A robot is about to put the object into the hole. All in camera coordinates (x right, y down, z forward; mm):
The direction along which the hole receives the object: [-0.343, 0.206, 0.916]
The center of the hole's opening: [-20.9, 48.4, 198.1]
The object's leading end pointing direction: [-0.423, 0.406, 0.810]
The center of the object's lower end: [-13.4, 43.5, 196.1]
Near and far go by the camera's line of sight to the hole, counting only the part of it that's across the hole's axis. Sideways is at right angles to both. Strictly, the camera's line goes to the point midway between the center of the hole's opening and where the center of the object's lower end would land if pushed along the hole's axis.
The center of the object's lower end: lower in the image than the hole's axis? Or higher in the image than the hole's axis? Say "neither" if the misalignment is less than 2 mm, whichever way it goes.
higher
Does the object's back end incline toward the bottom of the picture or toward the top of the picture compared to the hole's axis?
up
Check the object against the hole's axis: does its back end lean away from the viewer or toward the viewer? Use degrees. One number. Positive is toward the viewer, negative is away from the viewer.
-5
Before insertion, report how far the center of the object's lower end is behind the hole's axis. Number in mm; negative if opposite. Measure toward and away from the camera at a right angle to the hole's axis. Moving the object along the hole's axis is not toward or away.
5.9
